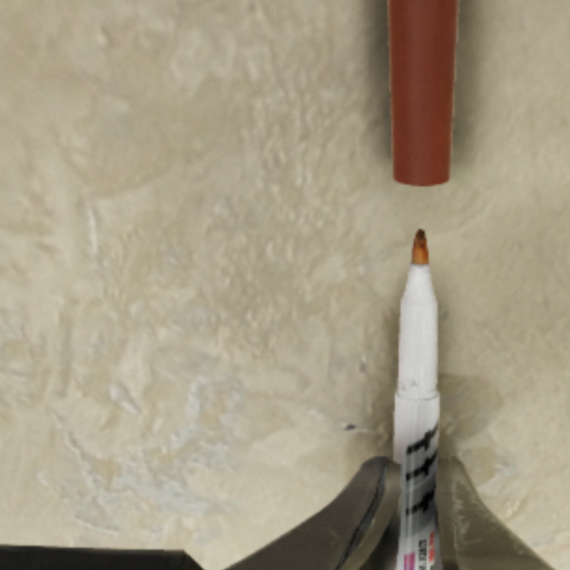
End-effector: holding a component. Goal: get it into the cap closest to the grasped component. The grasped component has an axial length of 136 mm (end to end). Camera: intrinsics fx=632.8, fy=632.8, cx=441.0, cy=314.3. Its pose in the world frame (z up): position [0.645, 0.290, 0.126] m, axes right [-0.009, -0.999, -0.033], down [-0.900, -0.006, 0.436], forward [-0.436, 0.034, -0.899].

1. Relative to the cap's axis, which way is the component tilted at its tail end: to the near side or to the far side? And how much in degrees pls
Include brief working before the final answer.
Leading end at (420, 228)
50 mm back along its center line: (416, 449)
If it were straight, that would be at (418, 422)
The difference has a component of 32.0 px to the near side
At about 2.66 px/mm, that's 32.0 / 2.66 = 12.0 mm
Its tail end leans asin(12.0 / 50) = 14° that way, so its leading end points to the far side
Answer: 14 degrees to the near side
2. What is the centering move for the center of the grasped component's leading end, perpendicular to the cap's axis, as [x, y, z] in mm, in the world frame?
[-0.2, -0.6, 8.5]
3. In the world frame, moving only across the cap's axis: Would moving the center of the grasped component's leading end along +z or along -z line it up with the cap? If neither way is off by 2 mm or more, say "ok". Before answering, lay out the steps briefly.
Move right ≈ 0.1 mm, along [-0.03, -1.00, -0.06]
Move to the far side ≈ -8.5 mm, along [0.03, 0.06, -1.00]
z: 0.1 × -0.06 + -8.5 × -1.0 = 8.5 mm
Answer: +z
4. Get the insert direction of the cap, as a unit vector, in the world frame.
[1.00, -0.04, 0.03]
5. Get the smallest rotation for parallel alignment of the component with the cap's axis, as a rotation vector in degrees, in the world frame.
[0, -14, 0]
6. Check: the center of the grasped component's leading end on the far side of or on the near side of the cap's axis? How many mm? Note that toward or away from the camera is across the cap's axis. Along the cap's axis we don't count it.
8.5 mm to the far side
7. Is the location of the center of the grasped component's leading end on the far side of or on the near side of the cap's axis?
far side
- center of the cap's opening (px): (421, 178)
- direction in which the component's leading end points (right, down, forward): [0.03, -0.97, -0.23]
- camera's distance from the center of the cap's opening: 12.2 cm
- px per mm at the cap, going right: 5.3
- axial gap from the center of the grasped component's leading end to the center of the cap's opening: 12.9 mm
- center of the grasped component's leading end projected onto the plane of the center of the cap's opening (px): (421, 166)
